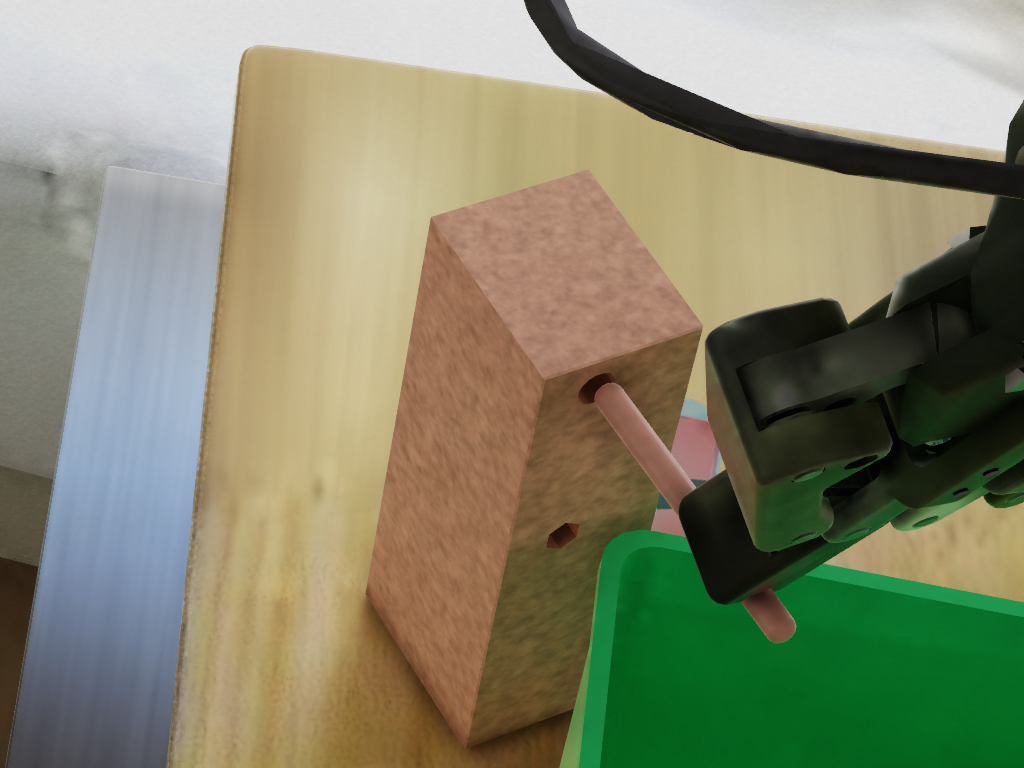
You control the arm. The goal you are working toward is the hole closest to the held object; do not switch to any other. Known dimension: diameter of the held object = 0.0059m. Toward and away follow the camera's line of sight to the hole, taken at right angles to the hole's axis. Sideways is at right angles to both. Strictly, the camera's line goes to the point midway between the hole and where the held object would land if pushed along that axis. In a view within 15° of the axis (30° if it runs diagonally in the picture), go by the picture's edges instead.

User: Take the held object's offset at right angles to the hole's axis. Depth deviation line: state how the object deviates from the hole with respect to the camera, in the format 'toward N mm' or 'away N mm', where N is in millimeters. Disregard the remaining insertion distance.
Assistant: toward 2.4 mm

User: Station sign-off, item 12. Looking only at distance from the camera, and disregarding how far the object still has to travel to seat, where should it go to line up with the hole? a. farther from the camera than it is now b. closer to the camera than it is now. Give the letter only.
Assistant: a

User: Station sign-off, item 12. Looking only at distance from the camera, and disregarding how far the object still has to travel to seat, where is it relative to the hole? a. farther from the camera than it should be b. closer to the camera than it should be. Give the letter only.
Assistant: b

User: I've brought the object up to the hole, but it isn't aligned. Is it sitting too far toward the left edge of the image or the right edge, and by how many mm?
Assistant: The right edge, 1.0 mm

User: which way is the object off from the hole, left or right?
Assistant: right

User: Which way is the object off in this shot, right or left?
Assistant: It's off to the right.
